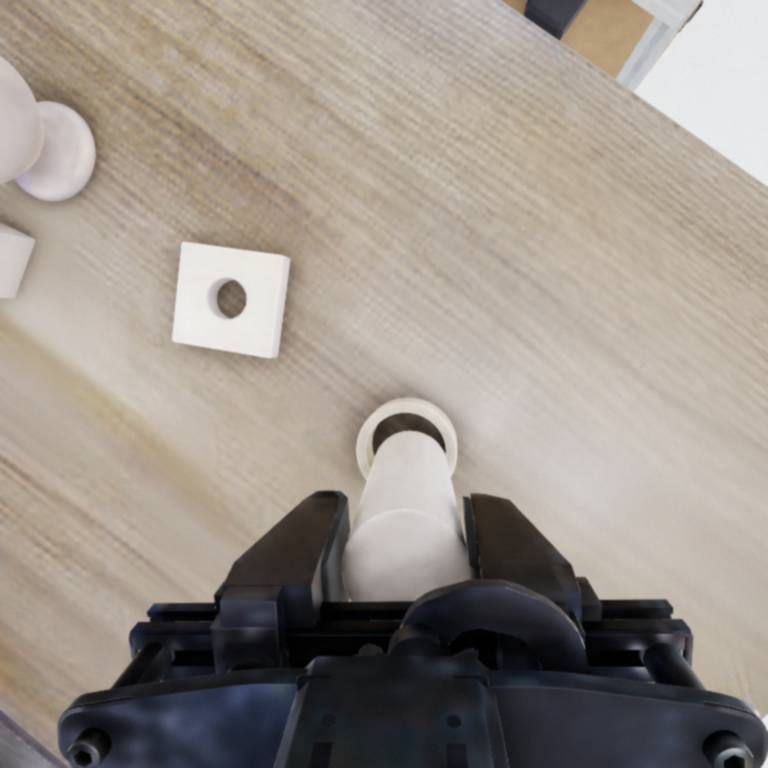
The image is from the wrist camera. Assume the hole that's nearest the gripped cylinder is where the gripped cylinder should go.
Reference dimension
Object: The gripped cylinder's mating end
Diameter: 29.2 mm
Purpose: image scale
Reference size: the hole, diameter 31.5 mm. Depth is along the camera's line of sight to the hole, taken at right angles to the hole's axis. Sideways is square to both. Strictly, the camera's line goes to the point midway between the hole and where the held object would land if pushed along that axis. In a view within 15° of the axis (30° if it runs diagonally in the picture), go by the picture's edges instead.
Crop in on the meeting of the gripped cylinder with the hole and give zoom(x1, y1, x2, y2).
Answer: zoom(280, 390, 500, 610)
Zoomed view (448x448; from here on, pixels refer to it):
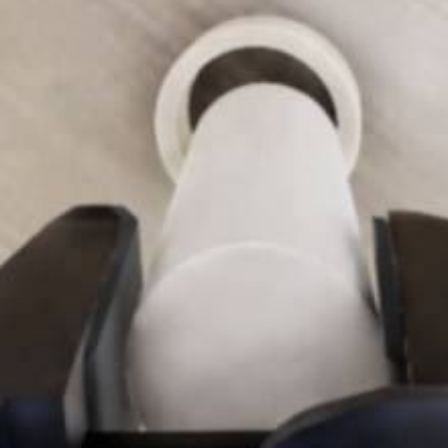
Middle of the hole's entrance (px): [256, 127]
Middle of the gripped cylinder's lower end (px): [265, 156]
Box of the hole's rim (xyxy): [174, 46, 339, 208]
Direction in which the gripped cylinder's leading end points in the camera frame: [0.07, -0.11, 0.99]
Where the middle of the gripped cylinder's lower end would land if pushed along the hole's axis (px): [267, 152]
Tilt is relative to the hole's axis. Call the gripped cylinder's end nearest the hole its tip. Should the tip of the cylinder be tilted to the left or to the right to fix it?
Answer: The tip should be tilted to the right.
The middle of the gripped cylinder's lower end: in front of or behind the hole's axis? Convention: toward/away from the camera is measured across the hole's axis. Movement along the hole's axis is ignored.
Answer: Behind
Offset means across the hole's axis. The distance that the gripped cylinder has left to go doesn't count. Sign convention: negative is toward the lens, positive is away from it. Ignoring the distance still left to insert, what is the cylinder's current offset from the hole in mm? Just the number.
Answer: 3.8
